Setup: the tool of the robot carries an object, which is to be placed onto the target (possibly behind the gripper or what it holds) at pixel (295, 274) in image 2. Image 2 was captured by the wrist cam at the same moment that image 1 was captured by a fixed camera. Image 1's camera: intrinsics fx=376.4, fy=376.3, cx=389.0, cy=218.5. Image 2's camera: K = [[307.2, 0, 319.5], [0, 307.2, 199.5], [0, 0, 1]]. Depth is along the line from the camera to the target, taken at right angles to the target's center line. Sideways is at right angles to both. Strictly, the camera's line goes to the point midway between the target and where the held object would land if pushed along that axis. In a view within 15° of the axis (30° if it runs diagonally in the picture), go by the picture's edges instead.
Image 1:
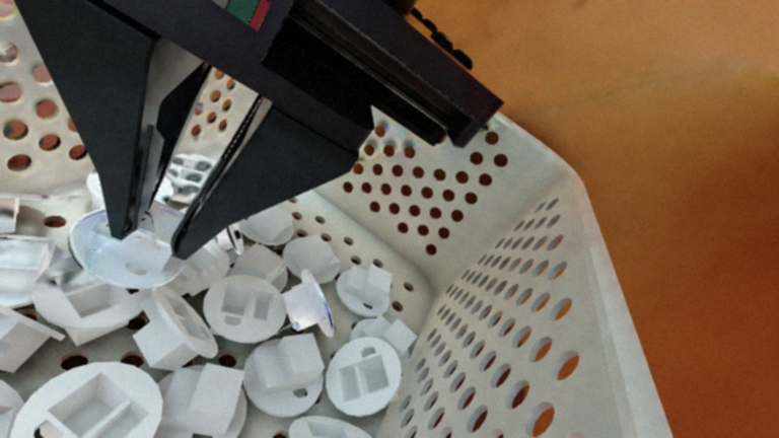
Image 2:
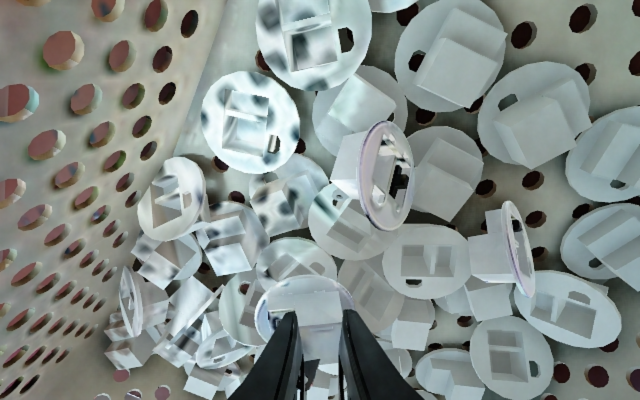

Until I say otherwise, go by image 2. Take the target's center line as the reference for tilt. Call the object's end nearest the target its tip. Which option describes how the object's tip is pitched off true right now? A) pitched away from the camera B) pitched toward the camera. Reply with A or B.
A
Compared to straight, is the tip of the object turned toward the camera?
No
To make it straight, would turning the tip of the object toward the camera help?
Yes
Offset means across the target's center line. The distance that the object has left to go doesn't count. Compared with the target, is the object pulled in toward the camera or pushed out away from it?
Pulled in
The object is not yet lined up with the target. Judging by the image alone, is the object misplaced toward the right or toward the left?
Toward the right
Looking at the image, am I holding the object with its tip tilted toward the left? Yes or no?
Yes
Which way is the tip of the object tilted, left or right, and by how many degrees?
Left, 11.4 degrees
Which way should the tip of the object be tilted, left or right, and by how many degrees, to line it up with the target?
Right, 11.4 degrees
